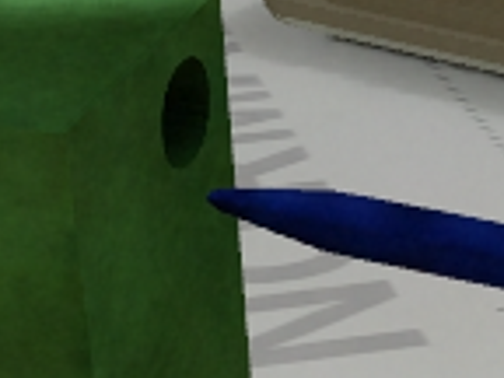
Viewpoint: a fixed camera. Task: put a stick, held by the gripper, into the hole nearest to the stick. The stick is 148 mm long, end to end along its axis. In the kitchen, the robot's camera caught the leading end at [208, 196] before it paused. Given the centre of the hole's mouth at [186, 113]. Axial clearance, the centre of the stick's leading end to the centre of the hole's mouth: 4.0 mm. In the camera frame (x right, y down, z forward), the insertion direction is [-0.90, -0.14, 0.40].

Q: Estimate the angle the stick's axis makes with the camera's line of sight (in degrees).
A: 76
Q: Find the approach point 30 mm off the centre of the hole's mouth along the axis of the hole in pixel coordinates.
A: [469, 148]
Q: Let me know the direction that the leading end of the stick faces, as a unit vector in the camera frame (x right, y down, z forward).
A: [-0.95, -0.20, 0.24]
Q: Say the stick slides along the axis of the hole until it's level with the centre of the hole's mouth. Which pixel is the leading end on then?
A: [173, 191]
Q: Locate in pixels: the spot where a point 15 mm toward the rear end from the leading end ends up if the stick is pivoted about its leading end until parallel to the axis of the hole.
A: [348, 216]
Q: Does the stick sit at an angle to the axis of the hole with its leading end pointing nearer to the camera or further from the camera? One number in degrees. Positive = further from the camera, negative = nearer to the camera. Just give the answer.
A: -10
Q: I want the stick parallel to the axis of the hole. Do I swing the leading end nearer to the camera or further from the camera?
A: further
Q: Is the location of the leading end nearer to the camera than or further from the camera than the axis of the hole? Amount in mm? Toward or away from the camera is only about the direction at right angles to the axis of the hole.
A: 0.6 mm nearer
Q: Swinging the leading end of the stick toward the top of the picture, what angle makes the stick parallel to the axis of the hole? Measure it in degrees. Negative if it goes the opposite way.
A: -3
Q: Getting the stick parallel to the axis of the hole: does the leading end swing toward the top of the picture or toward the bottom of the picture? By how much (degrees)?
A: 3° down
